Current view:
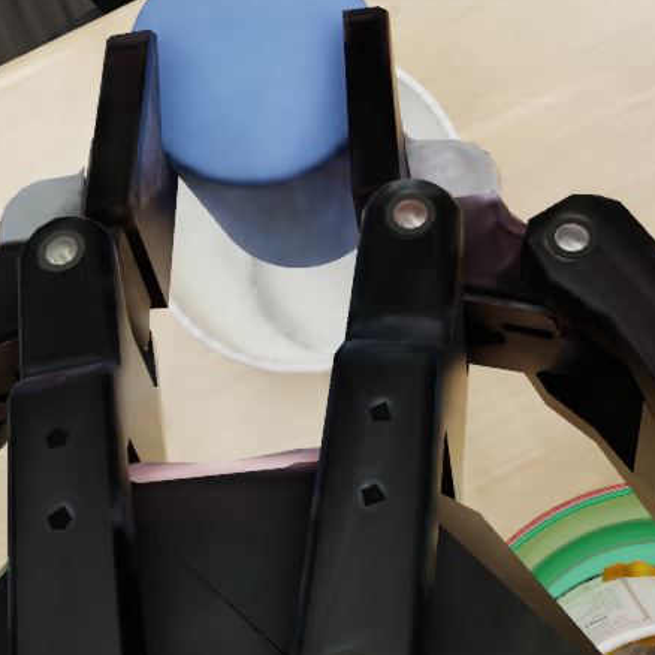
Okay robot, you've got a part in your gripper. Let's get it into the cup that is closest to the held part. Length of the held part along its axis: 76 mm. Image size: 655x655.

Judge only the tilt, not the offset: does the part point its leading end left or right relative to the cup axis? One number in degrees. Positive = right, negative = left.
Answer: -3
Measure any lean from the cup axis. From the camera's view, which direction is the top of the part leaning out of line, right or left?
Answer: Right
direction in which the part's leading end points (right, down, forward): [0.09, 0.24, 0.97]
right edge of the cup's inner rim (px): (462, 198)
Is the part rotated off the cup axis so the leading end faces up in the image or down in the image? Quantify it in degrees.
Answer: down, 1°
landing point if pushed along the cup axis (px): (323, 209)
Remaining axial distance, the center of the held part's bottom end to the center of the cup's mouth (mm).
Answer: Unclear from nearly end-on: about 13 to 44 mm. A side view would help.
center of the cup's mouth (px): (301, 203)
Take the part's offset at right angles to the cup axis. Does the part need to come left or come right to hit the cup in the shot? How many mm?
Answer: Left, 5 mm
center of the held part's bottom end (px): (300, 177)
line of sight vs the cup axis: 14°
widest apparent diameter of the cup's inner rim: 321 px
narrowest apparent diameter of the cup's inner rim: 306 px
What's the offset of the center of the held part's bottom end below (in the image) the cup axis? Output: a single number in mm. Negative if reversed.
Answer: +2
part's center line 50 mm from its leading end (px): (271, 108)
